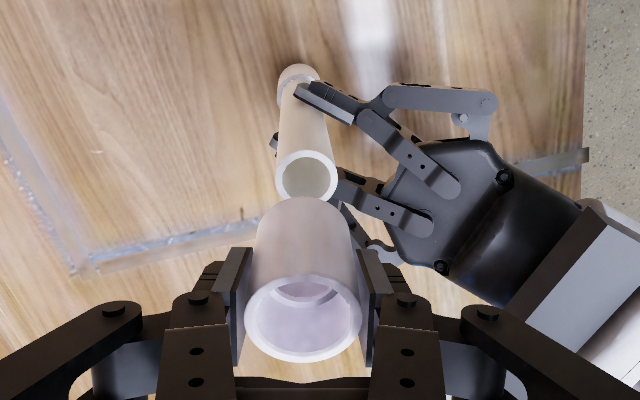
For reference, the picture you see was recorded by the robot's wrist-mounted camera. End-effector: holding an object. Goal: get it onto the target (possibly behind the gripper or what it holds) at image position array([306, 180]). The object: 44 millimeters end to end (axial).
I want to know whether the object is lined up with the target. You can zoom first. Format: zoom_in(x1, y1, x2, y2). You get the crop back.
zoom_in(180, 50, 450, 320)
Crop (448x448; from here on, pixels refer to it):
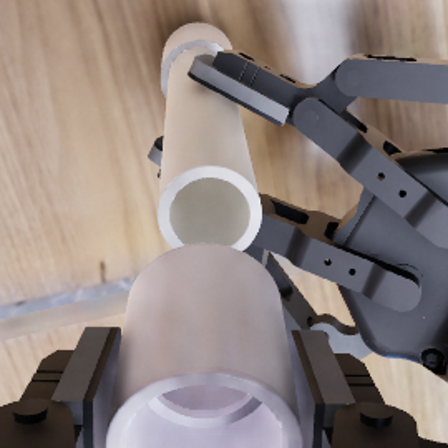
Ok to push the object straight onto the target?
No. Tilt the object's tail end 2.8° closer to the camera, pivoting on its leading end. Shift the object 2.3 mm right and 7.6 mm closer to the camera. Then push it straight on.
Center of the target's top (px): (209,216)
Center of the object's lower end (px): (204,309)
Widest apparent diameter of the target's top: 105 px
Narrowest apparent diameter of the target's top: 95 px
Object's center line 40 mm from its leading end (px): (204,435)
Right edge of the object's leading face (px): (281,306)
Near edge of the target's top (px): (207,166)
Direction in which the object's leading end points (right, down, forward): [-0.03, -0.48, 0.87]
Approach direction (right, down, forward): [-0.05, -0.44, 0.90]
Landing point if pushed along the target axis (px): (202,243)
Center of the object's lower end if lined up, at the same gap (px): (213,278)
